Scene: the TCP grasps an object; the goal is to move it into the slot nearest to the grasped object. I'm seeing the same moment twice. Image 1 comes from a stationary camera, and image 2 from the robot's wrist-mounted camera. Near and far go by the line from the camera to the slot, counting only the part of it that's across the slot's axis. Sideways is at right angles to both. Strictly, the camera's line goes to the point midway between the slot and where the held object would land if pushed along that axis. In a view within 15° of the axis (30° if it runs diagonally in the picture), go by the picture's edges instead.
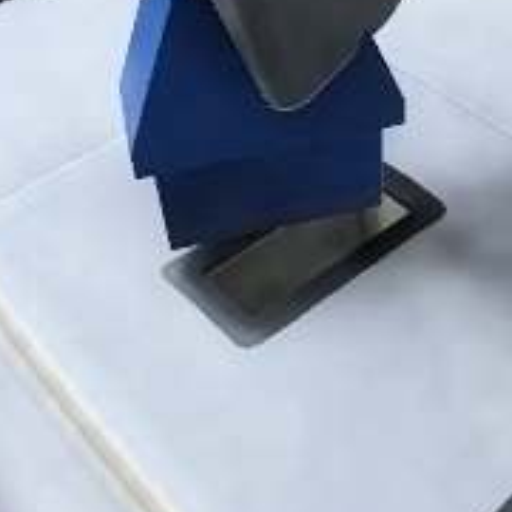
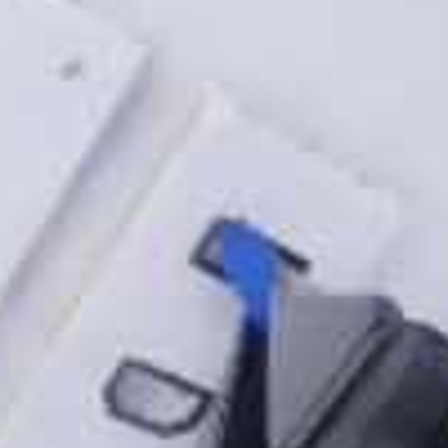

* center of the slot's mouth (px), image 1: (309, 239)
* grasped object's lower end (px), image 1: (269, 202)
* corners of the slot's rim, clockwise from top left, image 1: (197, 269), (361, 169), (416, 209), (249, 319)
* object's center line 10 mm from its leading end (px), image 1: (259, 110)
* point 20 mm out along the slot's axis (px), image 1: (300, 52)
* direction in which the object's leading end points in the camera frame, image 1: [0.10, 0.73, 0.67]
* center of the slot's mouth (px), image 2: (250, 262)
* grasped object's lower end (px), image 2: (251, 259)
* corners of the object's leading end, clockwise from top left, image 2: (214, 233), (243, 215), (287, 284), (259, 301)
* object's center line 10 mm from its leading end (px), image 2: (264, 283)
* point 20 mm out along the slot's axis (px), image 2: (276, 312)
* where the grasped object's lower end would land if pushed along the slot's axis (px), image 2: (246, 249)
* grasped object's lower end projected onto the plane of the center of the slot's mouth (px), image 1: (273, 240)

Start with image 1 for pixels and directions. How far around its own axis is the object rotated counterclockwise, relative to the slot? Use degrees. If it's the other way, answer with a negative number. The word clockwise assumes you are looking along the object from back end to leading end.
-26.2

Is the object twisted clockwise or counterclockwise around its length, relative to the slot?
clockwise

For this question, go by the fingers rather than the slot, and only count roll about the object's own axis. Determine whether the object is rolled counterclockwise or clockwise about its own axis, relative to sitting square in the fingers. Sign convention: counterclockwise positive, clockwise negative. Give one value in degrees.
-28.0

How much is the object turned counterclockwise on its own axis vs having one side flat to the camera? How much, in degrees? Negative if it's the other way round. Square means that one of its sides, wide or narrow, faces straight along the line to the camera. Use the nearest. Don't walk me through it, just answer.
8.1

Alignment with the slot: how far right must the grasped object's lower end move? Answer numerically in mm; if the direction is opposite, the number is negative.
3.3

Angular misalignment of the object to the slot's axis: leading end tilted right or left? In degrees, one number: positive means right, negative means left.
1.0
